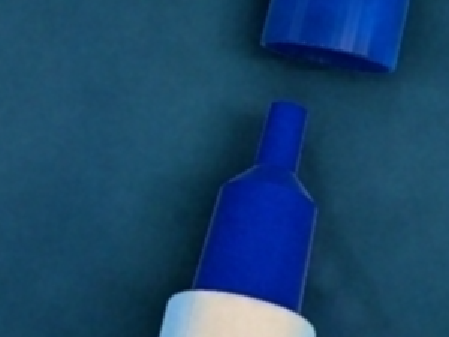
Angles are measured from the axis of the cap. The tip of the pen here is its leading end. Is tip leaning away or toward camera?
away
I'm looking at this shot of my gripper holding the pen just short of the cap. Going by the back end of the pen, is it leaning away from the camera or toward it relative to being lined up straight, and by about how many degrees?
Toward the camera, 20°
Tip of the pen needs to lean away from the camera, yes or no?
No
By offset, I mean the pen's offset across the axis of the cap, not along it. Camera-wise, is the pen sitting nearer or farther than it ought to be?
nearer
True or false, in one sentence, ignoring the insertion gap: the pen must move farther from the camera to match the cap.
True, it must move farther from the camera.
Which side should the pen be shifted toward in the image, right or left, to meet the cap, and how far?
Right, 2.7 mm
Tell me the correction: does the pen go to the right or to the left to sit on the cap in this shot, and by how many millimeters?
To the right, 2.7 millimeters
